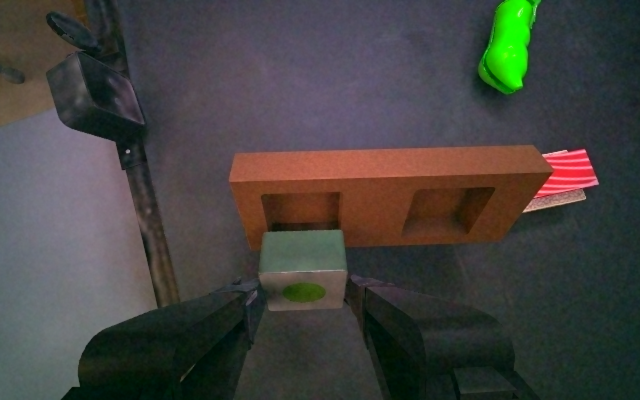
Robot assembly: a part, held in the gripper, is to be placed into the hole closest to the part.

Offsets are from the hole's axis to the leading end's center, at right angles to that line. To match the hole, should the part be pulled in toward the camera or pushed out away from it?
Pulled in
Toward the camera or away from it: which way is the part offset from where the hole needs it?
Away
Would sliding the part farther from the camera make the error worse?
Yes
